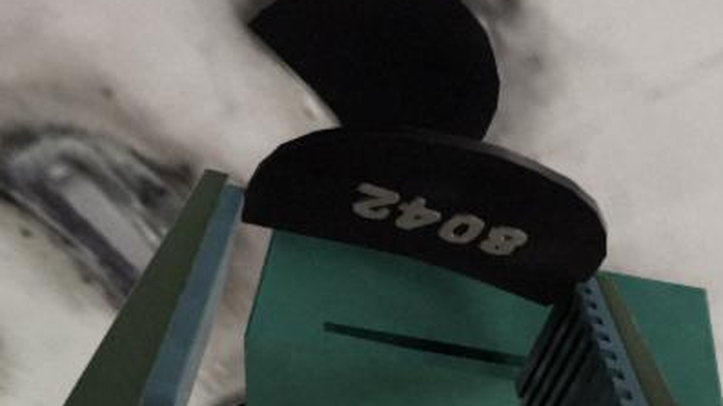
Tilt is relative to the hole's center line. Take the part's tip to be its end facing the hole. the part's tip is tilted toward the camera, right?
no
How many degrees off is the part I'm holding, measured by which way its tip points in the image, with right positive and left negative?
-13.7°
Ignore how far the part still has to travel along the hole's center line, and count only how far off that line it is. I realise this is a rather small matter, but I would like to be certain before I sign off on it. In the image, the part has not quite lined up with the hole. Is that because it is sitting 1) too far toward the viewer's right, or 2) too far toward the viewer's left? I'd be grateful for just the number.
2
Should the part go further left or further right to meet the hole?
right
